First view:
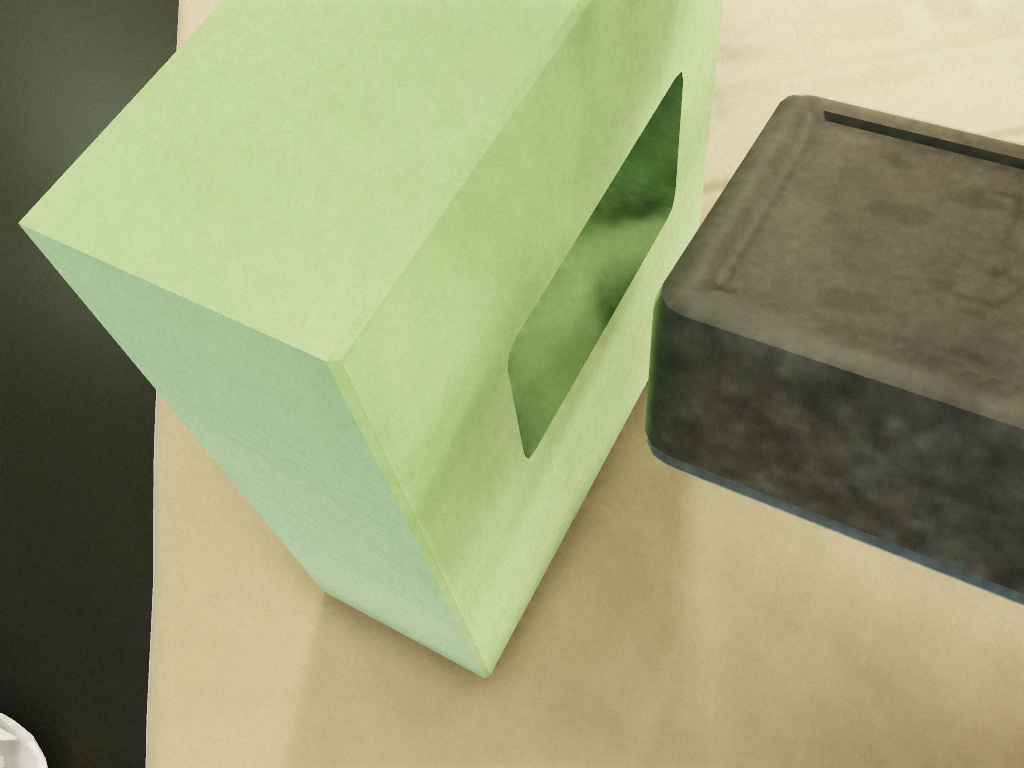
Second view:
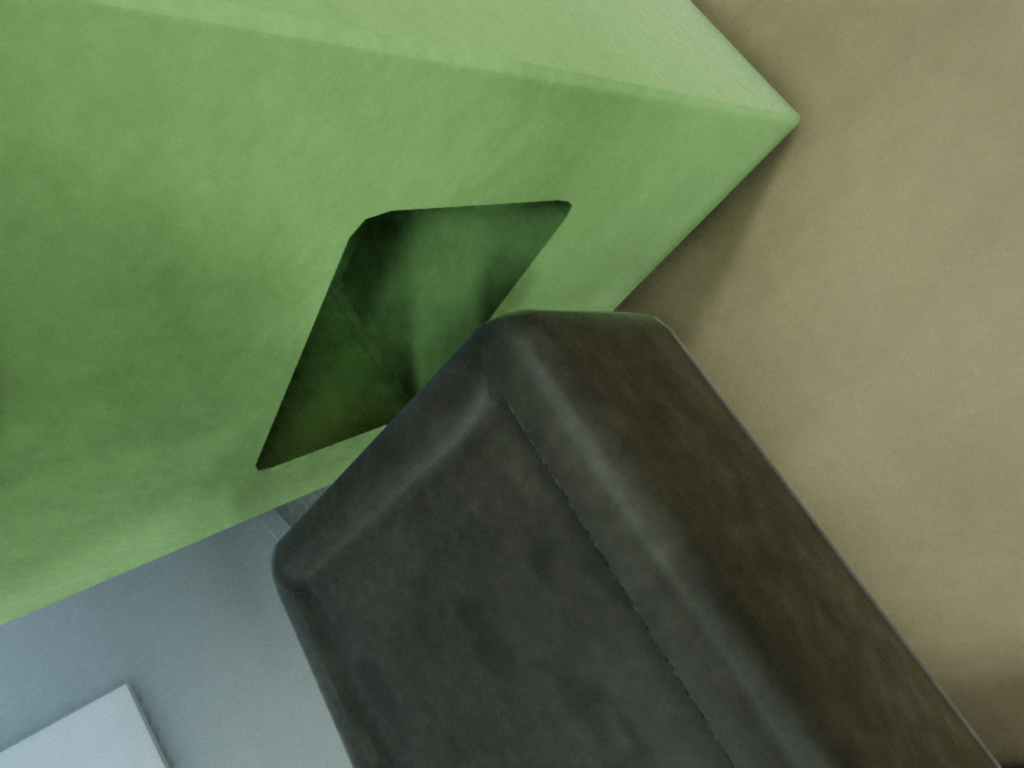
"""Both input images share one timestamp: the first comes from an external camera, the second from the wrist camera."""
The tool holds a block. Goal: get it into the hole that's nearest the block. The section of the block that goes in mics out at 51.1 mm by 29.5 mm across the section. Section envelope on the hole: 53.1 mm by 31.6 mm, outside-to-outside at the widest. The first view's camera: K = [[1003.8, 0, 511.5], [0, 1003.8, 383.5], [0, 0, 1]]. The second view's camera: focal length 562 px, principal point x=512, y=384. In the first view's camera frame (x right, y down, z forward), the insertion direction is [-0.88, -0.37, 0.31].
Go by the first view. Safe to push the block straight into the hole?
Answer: No. Tilt the block's back end 2.6 degrees down in the image and 2.4 degrees farther from the camera, pivoting on its leading end. Turn it 12.1 degrees counterclockwise, as seen from its back end. Move the block 5.7 mm down in the image. Then guide it straight in.
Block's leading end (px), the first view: x=710, y=264
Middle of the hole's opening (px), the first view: x=603, y=268
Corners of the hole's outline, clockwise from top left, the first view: x=684, y=62, x=674, y=206, x=526, y=466, x=504, y=355
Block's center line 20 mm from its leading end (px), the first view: x=854, y=308
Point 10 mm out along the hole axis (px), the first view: x=667, y=292
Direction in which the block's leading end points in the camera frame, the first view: [-0.87, -0.33, 0.35]
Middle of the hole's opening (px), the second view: x=400, y=350
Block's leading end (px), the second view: x=447, y=428
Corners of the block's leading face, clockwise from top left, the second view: x=495, y=294, x=641, y=302, x=425, y=492, x=260, y=549
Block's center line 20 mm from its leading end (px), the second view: x=534, y=578
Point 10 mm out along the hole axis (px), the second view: x=437, y=410
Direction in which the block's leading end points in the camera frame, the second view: [-0.51, -0.81, 0.28]
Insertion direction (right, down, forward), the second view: [-0.55, -0.80, 0.23]
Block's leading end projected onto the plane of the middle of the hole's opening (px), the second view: x=389, y=336
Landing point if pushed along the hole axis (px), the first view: x=617, y=230
